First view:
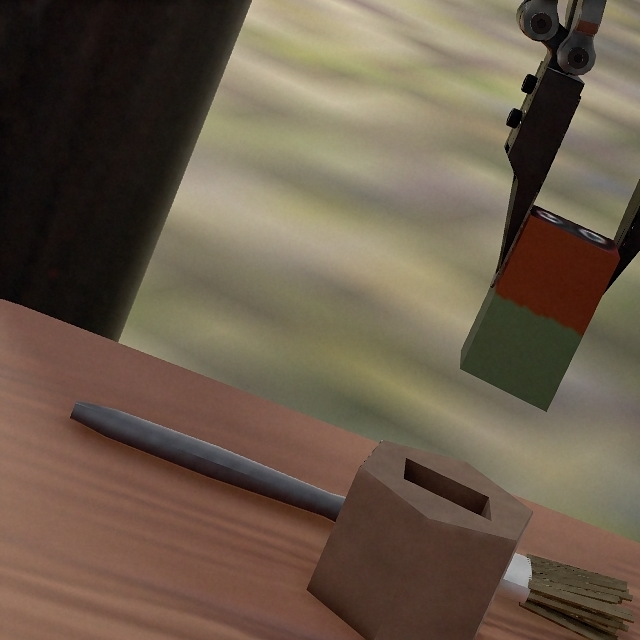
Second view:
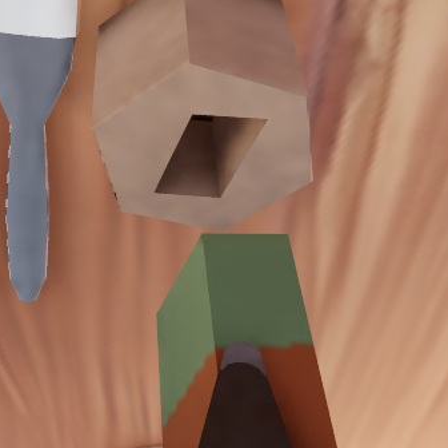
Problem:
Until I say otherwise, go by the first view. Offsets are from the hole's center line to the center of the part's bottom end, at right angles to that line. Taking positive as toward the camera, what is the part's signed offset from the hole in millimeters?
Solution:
-1 mm
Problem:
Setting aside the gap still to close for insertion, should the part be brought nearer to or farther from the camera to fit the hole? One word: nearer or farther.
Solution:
nearer
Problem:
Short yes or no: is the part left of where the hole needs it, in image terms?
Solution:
No
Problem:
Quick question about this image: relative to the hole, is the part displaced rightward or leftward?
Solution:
It's displaced rightward.
